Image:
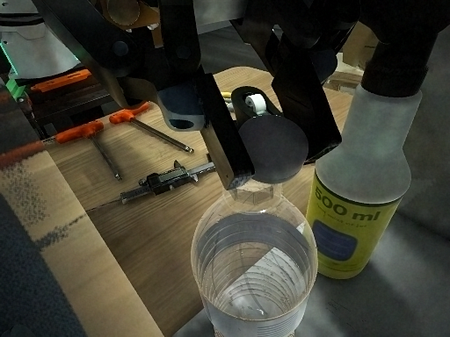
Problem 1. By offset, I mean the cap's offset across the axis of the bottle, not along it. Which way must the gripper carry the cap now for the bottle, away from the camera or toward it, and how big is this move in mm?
Toward the camera, 2.2 mm.
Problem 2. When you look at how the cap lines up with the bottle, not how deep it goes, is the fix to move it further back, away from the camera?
No
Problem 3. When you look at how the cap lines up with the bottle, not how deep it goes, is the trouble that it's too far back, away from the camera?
Yes
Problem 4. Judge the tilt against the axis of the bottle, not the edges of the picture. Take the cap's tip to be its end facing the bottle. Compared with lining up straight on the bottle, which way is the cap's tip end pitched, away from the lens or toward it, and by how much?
Away from the lens, 18°
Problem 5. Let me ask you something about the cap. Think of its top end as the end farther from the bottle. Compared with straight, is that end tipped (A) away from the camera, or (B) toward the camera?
B
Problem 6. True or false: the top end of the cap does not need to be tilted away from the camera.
False
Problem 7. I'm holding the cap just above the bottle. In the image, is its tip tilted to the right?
No
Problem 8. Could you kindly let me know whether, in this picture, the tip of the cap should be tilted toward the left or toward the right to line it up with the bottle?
The tip should be tilted toward the right.
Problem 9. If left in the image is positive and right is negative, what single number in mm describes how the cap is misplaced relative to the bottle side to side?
-6.2 mm
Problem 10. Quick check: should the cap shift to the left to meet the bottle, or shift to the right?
It should shift to the left.
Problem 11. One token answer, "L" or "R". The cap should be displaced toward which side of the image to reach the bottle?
L
